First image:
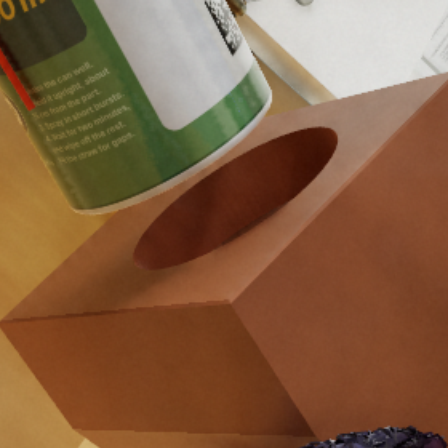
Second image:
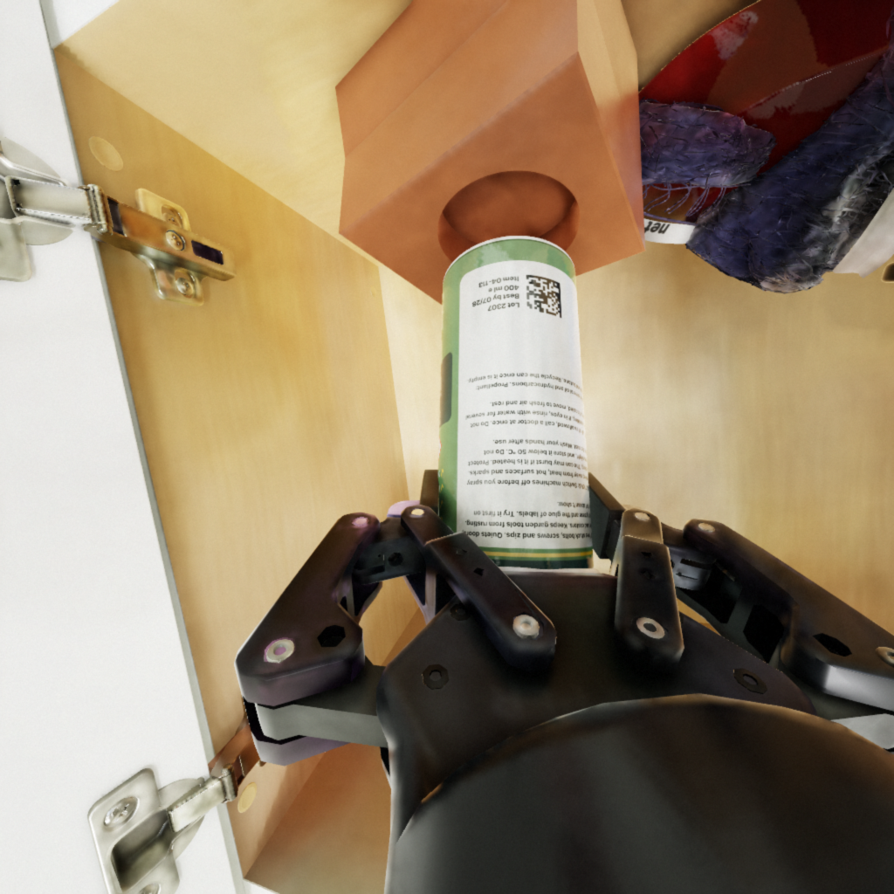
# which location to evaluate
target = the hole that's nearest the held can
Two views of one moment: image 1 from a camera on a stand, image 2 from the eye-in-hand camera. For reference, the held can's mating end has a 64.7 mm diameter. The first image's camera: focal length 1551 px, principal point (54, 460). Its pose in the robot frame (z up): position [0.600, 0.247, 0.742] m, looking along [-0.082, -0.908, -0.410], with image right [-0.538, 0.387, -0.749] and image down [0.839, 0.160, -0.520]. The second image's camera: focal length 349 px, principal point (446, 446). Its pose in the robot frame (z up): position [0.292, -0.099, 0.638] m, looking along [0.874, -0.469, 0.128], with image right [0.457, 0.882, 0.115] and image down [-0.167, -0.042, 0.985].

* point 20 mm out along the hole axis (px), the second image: (506, 272)
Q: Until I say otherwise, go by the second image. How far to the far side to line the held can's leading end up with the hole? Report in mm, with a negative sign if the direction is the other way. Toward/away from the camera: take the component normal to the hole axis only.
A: -8.1
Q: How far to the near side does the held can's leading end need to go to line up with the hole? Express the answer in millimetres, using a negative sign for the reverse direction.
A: 8.1
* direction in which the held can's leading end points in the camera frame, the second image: [0.02, -0.98, 0.20]
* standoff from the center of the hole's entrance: 20.9 mm
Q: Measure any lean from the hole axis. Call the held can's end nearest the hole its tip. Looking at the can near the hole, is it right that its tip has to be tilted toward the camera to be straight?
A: Yes
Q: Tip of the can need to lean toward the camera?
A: Yes
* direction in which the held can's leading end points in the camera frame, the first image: [0.50, 0.77, 0.39]
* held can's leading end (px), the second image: (507, 283)
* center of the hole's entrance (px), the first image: (232, 197)
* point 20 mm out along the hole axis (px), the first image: (196, 139)
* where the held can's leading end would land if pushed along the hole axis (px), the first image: (209, 213)
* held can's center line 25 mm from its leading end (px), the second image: (507, 328)
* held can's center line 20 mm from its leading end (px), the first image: (137, 92)
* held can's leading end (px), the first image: (171, 153)
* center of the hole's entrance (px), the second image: (506, 234)
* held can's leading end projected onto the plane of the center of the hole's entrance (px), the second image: (507, 246)
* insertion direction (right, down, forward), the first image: [0.55, 0.75, 0.36]
